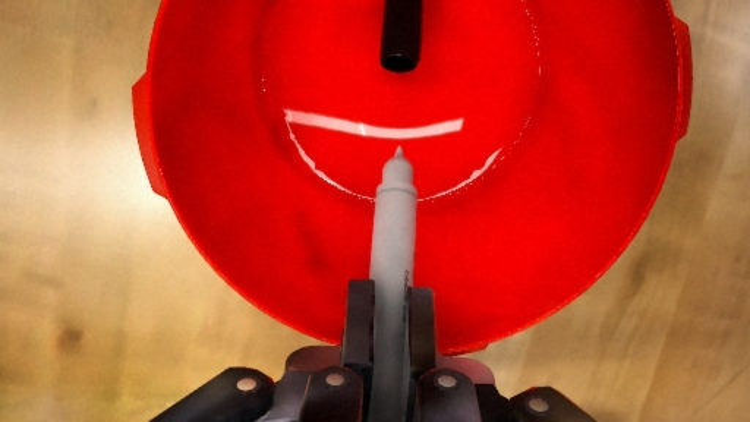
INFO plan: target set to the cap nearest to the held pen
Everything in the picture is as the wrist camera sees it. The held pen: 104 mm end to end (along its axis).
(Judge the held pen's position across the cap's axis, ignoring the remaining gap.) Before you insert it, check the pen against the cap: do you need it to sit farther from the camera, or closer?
Farther
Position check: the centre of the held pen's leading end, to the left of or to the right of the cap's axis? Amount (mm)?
2 mm right
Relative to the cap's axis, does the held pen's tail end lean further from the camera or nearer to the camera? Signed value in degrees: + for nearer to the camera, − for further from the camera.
+11
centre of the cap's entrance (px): (398, 64)
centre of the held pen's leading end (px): (399, 146)
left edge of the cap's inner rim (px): (382, 63)
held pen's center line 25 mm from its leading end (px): (394, 222)
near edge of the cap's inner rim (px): (399, 56)
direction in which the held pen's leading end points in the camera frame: [0.07, -0.88, 0.47]
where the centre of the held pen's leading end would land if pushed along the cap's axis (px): (405, 60)
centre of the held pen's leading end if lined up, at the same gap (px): (392, 149)
